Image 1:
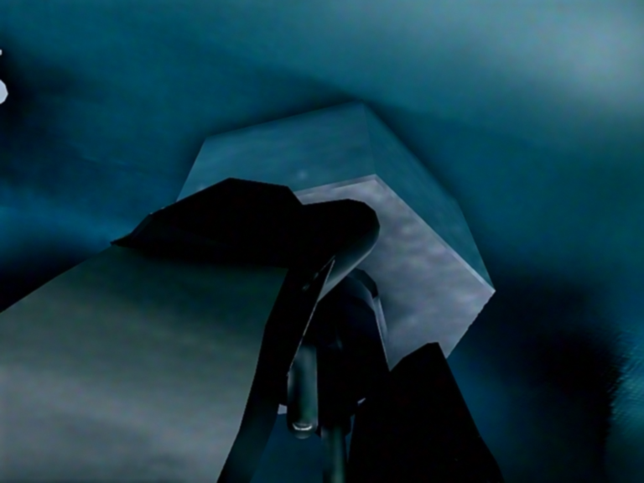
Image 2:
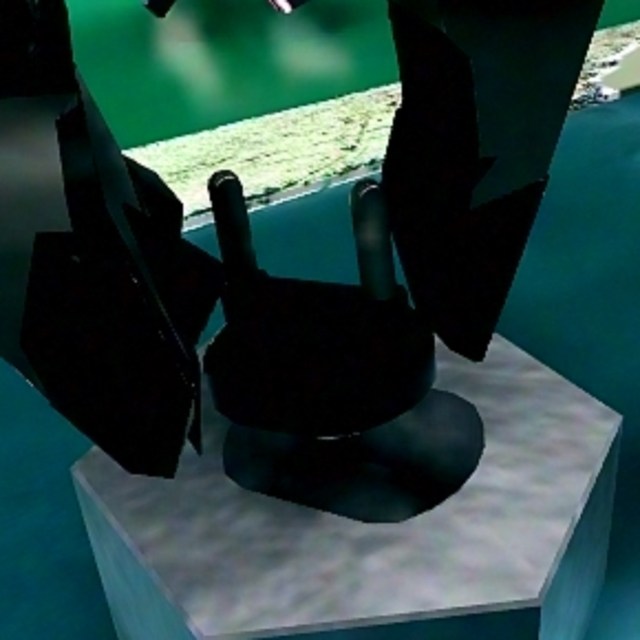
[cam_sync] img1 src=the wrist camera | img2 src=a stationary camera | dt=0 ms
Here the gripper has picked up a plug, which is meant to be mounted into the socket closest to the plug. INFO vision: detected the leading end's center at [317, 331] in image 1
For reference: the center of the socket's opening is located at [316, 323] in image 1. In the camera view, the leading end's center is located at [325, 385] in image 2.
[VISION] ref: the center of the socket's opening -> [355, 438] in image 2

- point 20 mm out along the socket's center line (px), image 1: [314, 413]
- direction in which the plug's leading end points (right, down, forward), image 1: [-0.03, -0.53, 0.85]
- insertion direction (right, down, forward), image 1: [0.00, -0.62, 0.79]
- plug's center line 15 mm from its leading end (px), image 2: [308, 278]
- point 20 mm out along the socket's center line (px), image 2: [345, 305]
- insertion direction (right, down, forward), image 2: [0.00, 0.82, 0.58]
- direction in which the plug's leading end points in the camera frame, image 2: [0.07, 0.86, 0.50]
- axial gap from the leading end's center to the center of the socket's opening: 6.3 mm
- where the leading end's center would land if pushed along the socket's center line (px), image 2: [329, 423]
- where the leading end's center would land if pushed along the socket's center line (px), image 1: [317, 307]
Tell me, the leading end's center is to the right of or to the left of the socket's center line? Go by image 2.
left
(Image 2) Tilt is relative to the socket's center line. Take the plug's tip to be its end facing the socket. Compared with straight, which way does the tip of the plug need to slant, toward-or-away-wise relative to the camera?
Away from the camera
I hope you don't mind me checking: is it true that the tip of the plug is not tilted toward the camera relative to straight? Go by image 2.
No
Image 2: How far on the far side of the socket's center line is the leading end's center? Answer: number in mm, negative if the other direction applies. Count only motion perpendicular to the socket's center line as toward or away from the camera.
3.6
